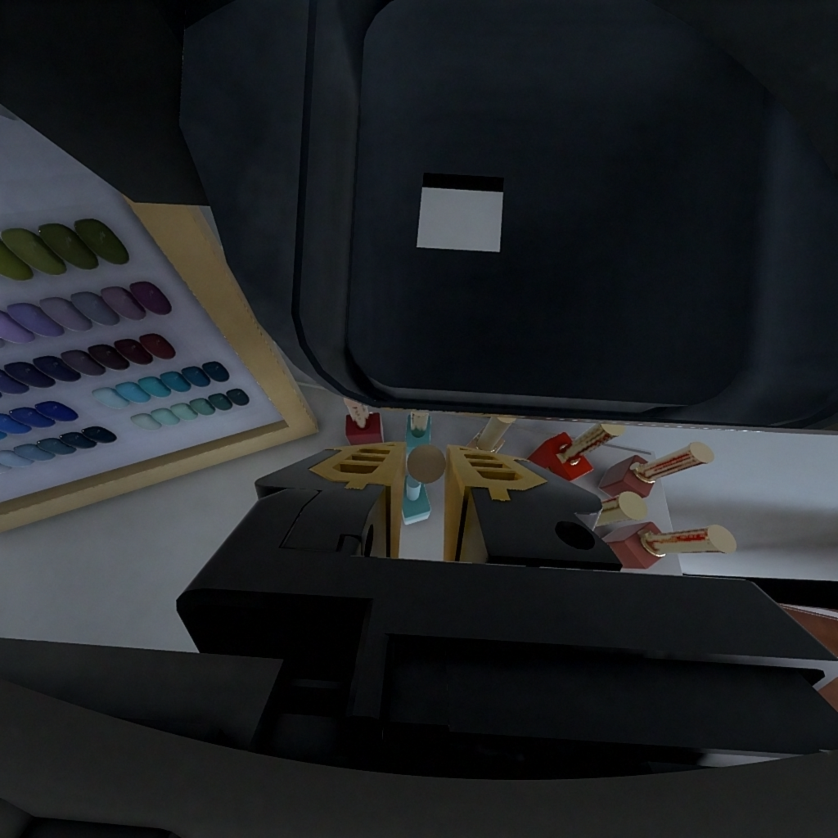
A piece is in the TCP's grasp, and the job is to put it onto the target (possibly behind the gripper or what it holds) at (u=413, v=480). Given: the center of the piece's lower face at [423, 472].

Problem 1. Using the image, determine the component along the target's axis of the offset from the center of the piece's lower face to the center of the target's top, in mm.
27
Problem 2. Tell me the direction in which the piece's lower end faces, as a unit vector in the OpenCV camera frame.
[-0.01, 0.27, 0.96]
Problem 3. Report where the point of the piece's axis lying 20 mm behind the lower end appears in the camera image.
[424, 469]
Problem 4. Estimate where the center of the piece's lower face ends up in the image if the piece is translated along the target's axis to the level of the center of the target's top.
[421, 485]
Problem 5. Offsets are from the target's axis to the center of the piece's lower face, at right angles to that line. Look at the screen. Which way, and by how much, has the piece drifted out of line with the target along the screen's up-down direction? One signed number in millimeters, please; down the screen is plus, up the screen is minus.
+3 mm
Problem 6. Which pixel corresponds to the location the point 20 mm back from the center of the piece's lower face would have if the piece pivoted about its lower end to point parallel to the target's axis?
[425, 459]
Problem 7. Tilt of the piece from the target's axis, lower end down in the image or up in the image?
Up
